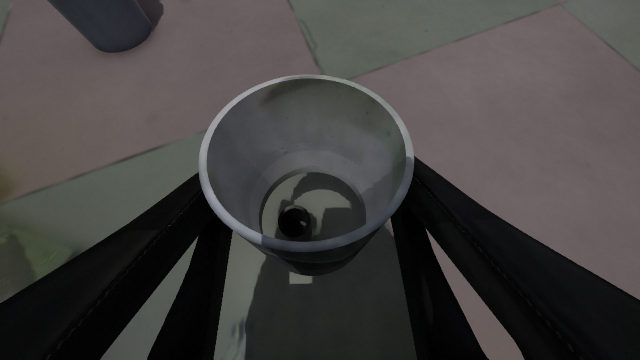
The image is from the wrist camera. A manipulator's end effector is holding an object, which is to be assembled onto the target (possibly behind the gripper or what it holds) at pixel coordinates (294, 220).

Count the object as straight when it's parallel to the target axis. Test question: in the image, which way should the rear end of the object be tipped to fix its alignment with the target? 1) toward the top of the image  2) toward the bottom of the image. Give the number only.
2
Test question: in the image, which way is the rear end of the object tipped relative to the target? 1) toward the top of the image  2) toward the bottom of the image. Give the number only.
1
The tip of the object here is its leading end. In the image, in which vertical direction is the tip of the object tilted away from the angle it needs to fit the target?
Down
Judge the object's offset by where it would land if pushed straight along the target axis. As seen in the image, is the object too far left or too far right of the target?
Too far right
